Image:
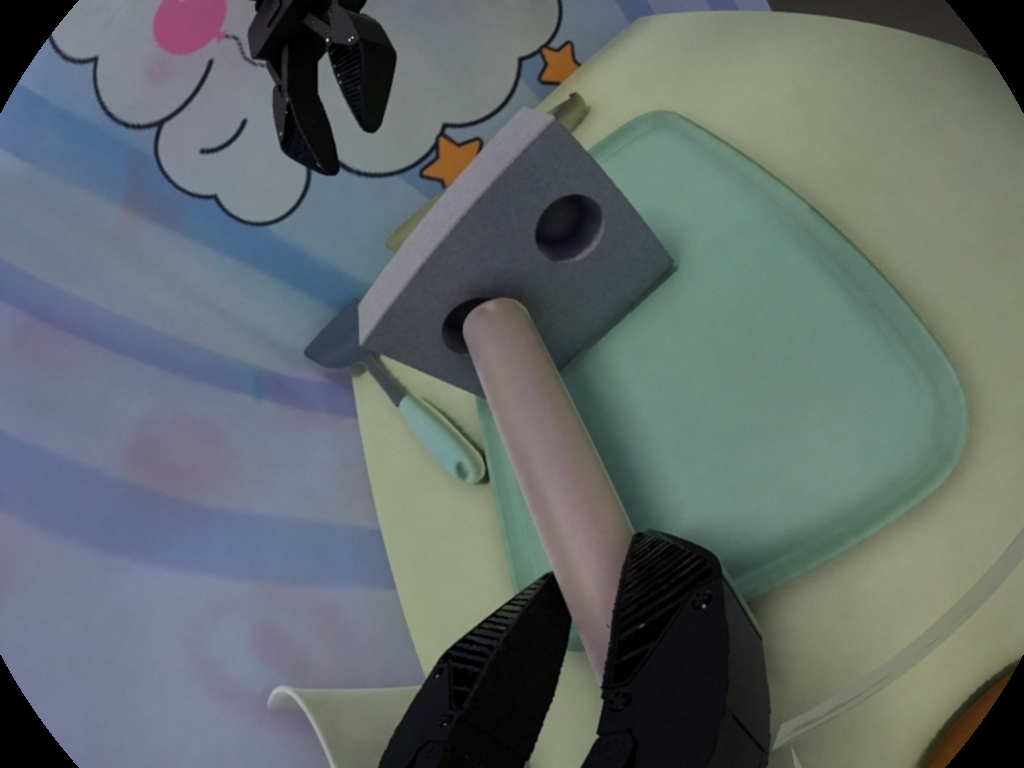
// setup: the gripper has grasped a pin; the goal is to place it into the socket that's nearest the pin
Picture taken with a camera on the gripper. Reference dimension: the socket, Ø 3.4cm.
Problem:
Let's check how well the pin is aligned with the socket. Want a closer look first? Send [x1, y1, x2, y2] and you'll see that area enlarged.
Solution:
[290, 230, 620, 560]
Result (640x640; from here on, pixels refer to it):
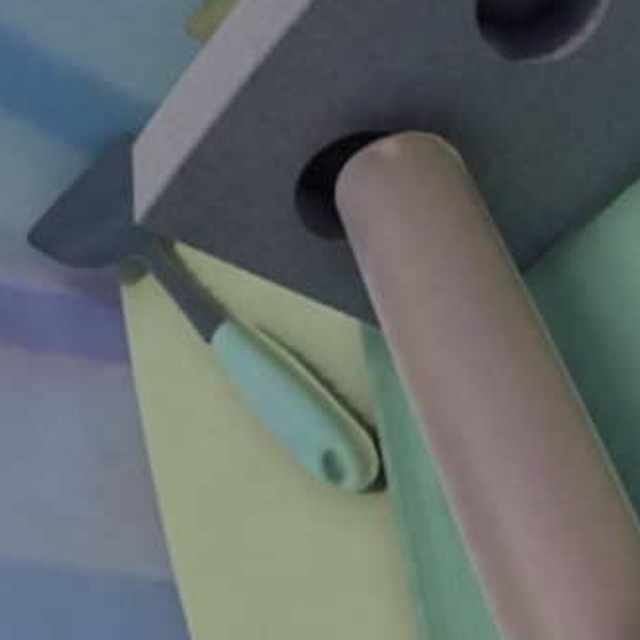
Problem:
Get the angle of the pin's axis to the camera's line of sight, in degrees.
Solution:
50.6°
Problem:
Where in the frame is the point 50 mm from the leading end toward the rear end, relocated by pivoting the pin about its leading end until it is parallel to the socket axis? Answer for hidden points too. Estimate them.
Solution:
(471, 328)
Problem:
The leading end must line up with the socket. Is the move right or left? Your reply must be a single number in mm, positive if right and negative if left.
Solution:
-8.4
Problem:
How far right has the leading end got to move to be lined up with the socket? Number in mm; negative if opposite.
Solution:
-8.4
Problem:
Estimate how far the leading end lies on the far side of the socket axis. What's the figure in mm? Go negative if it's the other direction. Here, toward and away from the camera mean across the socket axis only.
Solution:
-3.6
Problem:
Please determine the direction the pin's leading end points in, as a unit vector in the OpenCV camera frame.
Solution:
[-0.33, -0.80, 0.50]
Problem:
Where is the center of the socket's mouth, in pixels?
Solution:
(363, 191)
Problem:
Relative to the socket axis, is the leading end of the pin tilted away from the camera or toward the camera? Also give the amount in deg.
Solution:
toward, 11.4°
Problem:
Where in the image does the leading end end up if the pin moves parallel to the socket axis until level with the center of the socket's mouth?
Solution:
(391, 165)
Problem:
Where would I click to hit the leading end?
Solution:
(396, 175)
